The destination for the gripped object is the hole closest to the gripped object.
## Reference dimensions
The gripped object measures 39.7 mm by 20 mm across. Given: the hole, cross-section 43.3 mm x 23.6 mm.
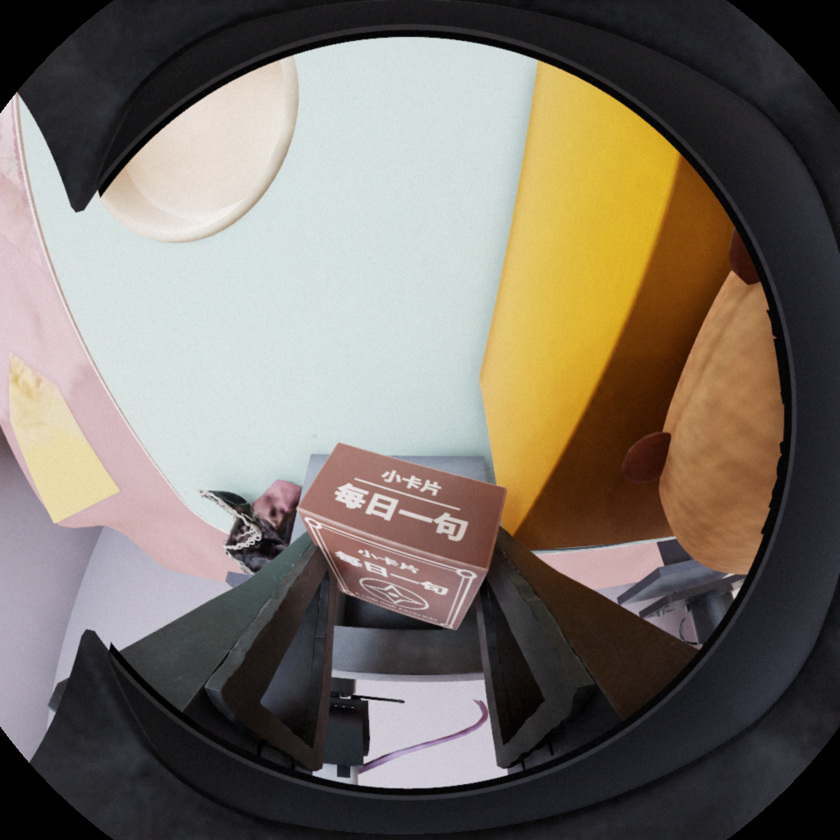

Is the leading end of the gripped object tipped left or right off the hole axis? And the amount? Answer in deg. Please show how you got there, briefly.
Leading end at (407, 586)
50 mm back along its center line: (403, 511)
If it were straight, that would be at (401, 511)
The difference has a component of 1.4 px right
At about 4.72 px/mm, that's 1.4 / 4.72 = 0.3 mm
Its tail end leans asin(0.3 / 50) = 0° that way
Answer: 0 degrees

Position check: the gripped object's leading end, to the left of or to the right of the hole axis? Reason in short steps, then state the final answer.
Leading end at (407, 586), hole at (388, 598)
Gap along the axis ≈ 14.5 mm
Pushed straight in, it lands at (408, 598)
Its miss has a component of 20.0 px right
Scale that way ≈ 2.74 px/mm
Offset = 20.0 / 2.74 = 7.3 mm
Answer: Right

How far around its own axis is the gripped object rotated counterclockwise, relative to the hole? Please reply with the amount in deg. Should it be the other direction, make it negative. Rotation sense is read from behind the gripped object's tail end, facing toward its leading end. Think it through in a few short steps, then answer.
Across its leading end, its midline runs from (352, 567) to (465, 603)
Matched to the hole, that would run from (347, 583) to (467, 585)
So it's rolled about 18° clockwise
Answer: -18

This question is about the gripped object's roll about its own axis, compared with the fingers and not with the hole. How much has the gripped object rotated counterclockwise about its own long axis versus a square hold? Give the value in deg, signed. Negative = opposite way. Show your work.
Across its leading end, its midline runs from (352, 567) to (465, 603)
Square in the fingers, that would run from (347, 585) to (467, 583)
So it's rolled about 21° clockwise
Answer: -21

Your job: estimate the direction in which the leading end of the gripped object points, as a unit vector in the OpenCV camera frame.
[-0.01, 0.71, 0.71]

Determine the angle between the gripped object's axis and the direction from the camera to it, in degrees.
18

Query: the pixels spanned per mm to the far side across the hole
2.5

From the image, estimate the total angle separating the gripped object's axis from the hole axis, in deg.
0
